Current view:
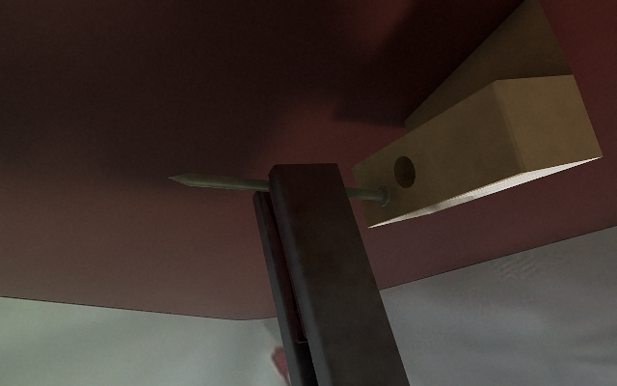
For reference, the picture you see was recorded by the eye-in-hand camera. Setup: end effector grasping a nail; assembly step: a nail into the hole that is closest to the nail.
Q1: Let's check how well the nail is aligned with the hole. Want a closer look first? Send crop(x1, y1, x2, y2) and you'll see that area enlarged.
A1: crop(330, 110, 450, 230)
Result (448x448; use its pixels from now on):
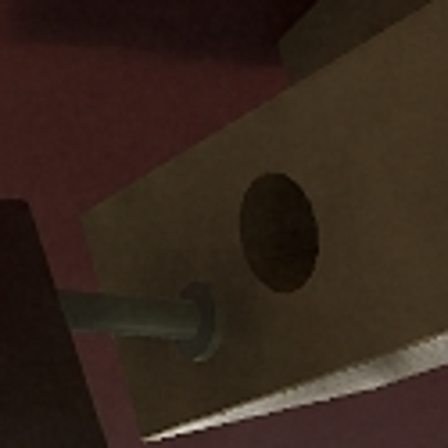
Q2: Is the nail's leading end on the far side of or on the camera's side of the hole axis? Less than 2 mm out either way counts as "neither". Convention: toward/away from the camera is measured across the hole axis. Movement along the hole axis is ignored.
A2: Far side
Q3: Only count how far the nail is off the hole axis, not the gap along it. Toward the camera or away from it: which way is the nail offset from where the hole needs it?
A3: Away
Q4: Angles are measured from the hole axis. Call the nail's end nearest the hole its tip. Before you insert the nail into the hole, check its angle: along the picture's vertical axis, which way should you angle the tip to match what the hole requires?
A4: Up
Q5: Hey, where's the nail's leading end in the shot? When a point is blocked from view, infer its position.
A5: (203, 321)
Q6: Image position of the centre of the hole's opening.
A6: (277, 233)
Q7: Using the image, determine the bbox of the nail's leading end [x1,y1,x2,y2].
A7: [182, 282, 225, 359]
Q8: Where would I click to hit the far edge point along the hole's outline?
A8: (240, 241)
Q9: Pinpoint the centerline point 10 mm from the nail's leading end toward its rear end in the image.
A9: (89, 311)
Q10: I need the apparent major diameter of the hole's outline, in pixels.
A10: 124
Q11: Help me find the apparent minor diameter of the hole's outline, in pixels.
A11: 78
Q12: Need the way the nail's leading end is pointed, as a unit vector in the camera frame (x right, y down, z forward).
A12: [0.91, 0.07, 0.40]
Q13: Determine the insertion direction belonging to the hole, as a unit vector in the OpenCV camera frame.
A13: [0.88, -0.16, 0.46]
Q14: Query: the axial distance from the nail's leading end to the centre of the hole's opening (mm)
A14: 3.7
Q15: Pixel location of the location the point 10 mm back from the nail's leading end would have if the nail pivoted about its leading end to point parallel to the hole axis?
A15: (95, 342)
